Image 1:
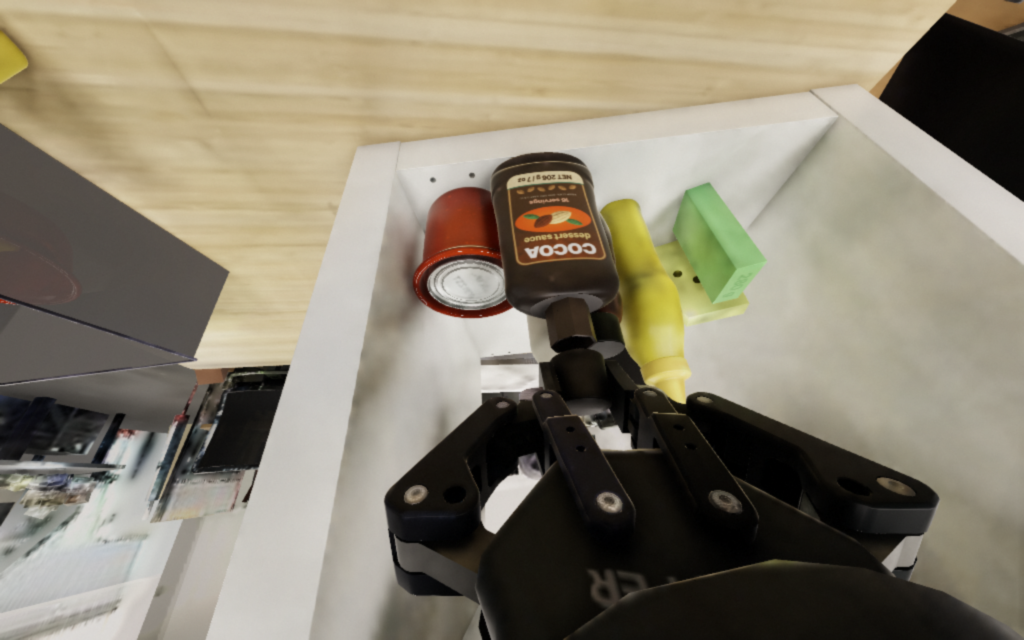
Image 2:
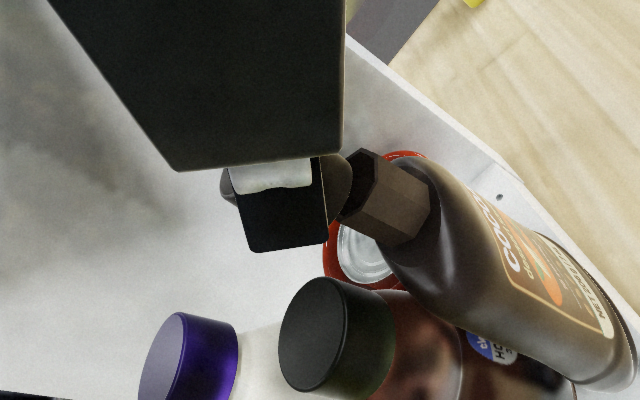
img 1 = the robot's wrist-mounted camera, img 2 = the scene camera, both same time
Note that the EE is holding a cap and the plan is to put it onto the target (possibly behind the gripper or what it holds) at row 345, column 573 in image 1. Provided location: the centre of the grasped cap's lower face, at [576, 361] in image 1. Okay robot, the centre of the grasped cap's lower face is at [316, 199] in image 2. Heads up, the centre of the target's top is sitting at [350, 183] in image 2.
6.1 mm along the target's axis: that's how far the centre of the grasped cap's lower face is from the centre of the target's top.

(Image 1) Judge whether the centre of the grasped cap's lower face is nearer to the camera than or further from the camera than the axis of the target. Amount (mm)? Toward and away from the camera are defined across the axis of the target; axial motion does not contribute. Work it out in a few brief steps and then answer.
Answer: Image 1: leading end at [576, 361], target at [573, 345]
Image 2: leading end at [316, 199], target at [350, 183]
Let g be the gap along the axis, d the offset away from image 1's camera, and s the offset to the right in image 1
s ≈ -0.5 mm
In image 1 it looks 9.3 mm out along the axis: 0.92 g + 0.39 d = 9.3
In image 2 it looks 9.1 mm across the axis (down is positive): 0.97 d + 0.26 s = 9.1
Solving: g = 6.1 mm, d = 9.5 mm
Answer: Further, 9.5 mm

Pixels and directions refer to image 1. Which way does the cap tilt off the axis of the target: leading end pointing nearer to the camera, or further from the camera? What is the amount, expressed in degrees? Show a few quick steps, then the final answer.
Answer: If it were straight, the cap would be seen about 70° from end-on
It's seen about 64° from end-on
Its back end leans 70 - 64 = 6° nearer to the camera, so its leading end points further from the camera
Answer: Further, 6°
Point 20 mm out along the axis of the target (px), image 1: [580, 380]
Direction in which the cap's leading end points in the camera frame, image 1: [-0.01, -0.82, 0.58]
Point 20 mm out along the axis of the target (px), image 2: [298, 155]
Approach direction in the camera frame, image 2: [0.78, 0.38, 0.51]
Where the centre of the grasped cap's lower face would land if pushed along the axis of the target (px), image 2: [331, 206]
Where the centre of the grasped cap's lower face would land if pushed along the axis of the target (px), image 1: [574, 351]

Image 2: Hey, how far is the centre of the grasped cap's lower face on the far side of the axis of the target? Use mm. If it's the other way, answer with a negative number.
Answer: +3.3

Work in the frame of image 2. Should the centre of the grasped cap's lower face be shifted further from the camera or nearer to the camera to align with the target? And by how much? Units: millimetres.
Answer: Nearer, 3.3 mm
